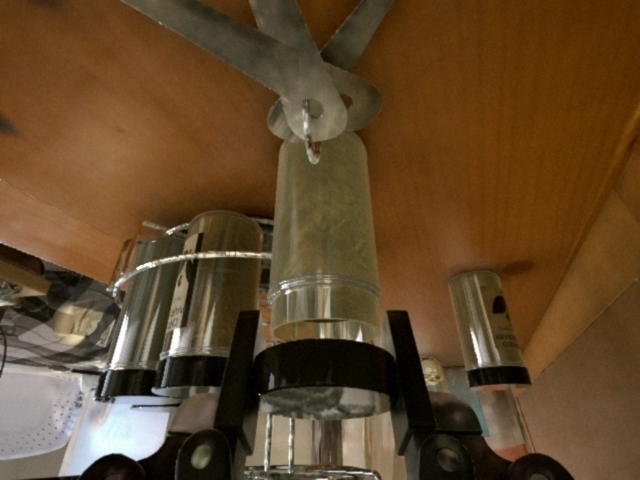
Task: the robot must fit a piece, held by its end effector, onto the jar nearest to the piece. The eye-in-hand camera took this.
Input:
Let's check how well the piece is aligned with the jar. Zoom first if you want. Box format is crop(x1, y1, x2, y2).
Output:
crop(210, 270, 420, 480)
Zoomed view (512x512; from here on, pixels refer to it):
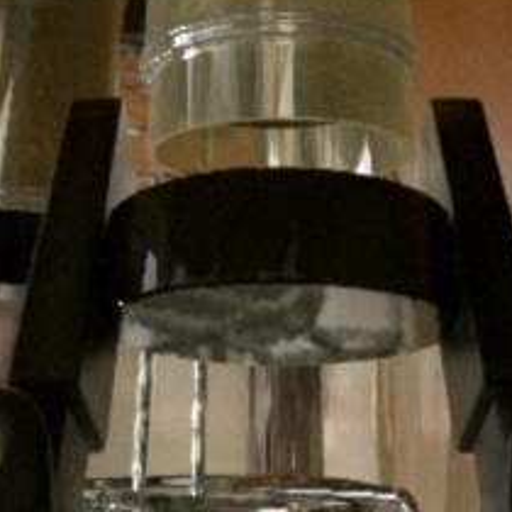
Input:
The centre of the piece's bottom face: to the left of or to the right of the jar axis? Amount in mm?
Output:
left, 0.3 mm
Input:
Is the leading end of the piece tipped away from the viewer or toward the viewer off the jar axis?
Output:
away
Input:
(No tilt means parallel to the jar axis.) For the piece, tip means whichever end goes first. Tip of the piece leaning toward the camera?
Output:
No
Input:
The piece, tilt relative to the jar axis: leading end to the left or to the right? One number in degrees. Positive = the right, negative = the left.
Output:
0
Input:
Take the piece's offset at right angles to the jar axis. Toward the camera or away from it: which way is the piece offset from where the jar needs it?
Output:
Toward
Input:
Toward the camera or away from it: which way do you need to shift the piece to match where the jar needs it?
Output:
Away
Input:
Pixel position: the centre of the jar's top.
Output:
(280, 156)
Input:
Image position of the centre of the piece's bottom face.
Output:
(278, 230)
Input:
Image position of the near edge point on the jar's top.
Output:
(280, 116)
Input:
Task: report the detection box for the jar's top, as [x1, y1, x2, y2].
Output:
[145, 116, 416, 186]
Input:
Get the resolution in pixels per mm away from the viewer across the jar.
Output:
1.7
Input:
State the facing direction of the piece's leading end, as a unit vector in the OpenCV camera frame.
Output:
[0.00, -0.79, 0.62]
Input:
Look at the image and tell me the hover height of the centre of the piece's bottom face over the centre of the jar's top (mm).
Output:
12.2 mm
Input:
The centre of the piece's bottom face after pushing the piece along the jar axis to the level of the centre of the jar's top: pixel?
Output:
(277, 139)
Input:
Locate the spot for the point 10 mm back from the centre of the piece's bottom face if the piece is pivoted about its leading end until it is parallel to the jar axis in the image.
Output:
(279, 313)
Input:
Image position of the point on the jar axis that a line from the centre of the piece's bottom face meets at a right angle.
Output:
(281, 242)
